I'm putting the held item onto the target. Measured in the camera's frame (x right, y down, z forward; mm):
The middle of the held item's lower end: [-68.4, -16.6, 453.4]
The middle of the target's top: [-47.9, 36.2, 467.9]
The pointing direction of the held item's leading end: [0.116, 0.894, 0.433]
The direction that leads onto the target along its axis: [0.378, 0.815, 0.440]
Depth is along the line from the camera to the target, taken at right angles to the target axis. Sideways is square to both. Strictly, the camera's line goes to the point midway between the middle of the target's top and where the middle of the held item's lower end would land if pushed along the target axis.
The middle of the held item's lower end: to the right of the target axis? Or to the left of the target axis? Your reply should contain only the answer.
Right

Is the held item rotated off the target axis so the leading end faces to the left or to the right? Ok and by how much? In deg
15° left

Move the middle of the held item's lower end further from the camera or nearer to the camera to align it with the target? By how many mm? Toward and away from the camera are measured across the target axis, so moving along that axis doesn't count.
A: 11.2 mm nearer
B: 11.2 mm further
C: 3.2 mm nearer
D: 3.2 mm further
A
